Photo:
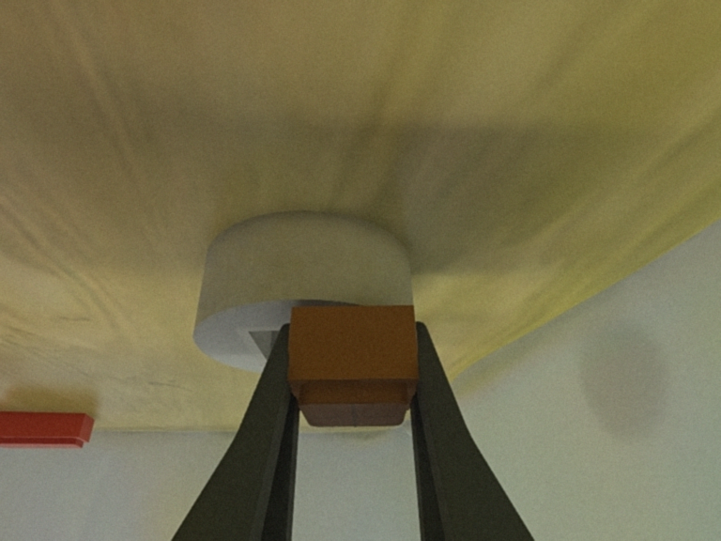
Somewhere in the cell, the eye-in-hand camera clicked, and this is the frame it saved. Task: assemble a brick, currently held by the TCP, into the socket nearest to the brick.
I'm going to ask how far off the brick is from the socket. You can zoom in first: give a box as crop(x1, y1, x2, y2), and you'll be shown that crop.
crop(160, 150, 550, 540)
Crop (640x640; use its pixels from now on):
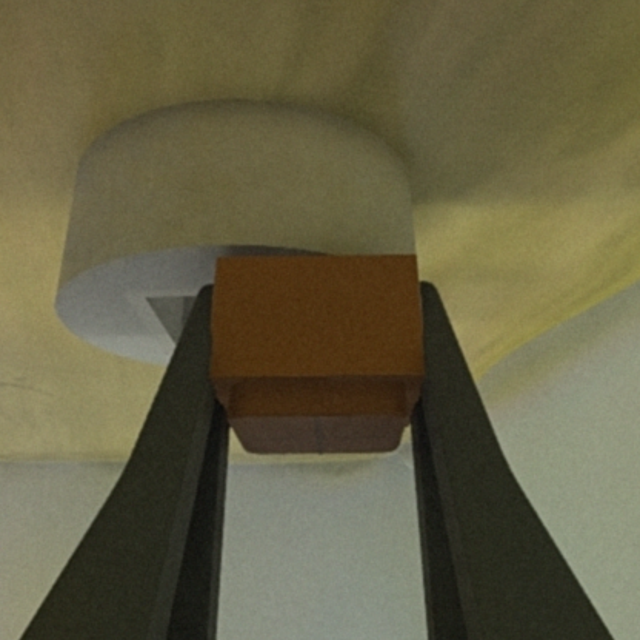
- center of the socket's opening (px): (242, 323)
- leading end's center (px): (319, 295)
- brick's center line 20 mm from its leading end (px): (319, 410)
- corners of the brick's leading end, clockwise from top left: (215, 256), (417, 254), (402, 326), (240, 329)
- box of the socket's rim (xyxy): [144, 292, 323, 350]
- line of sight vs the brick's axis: 67 degrees
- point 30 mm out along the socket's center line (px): (237, 480)
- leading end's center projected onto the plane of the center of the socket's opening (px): (318, 281)
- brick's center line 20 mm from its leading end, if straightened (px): (321, 411)
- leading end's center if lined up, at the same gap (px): (242, 336)
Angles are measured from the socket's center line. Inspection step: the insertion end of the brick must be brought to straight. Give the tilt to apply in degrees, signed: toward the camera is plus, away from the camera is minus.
2°
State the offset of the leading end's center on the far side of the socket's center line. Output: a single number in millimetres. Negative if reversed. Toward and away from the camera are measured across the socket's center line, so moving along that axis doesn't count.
-22.7
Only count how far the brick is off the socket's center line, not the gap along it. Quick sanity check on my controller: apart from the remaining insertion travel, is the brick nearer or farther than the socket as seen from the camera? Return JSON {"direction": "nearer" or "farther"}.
{"direction": "nearer"}
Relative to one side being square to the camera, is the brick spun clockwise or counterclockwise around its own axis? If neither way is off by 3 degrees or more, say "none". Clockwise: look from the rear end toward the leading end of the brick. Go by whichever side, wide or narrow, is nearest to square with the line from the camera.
none
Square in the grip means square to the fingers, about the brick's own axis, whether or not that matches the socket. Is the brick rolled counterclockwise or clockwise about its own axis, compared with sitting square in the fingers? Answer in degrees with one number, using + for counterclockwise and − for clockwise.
1
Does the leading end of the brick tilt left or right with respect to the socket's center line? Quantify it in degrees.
right, 1 degree
